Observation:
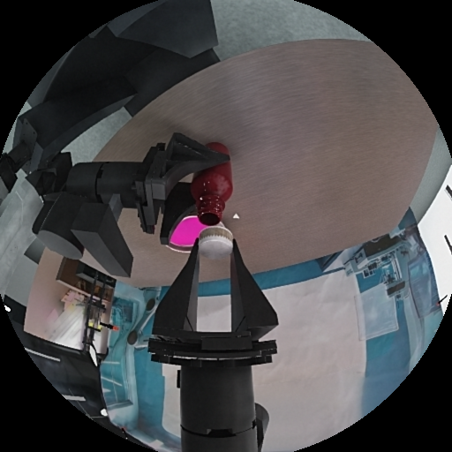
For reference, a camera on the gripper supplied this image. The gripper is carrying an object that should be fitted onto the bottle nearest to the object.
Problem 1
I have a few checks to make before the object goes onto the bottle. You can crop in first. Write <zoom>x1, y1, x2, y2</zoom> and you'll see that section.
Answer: <zoom>160, 180, 260, 280</zoom>
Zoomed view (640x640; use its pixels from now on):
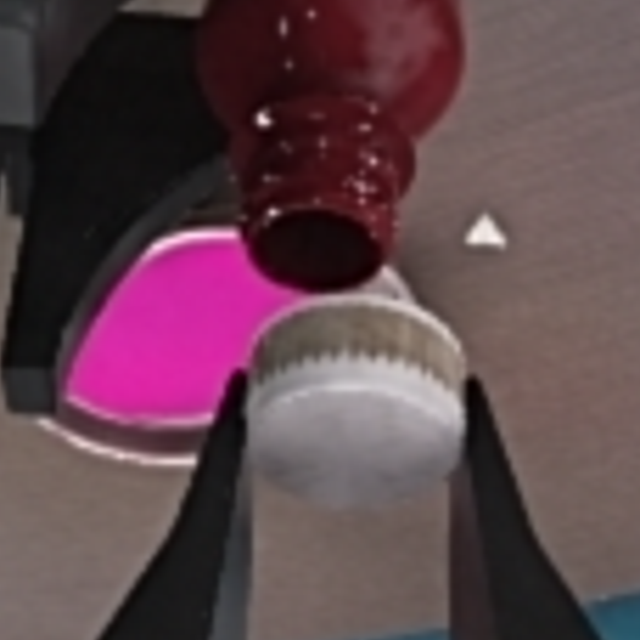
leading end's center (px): (355, 365)
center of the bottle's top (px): (316, 252)
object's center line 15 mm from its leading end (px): (352, 454)
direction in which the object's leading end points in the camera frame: [-0.01, -0.74, 0.68]
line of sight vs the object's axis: 51.3°
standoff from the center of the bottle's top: 28.5 mm
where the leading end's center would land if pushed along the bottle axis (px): (360, 212)
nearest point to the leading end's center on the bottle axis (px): (307, 402)

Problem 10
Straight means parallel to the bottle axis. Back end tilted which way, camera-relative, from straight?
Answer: Toward the camera.

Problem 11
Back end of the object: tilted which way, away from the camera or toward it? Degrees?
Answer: Toward the camera, 5.8°

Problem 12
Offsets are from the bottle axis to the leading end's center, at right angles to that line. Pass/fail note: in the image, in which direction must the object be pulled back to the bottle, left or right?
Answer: Left

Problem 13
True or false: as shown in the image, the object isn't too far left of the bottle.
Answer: True

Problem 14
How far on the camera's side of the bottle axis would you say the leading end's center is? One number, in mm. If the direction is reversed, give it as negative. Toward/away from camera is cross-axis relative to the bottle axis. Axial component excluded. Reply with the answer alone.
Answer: 10.5

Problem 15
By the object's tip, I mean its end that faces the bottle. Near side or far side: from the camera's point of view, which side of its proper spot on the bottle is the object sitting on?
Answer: Near side
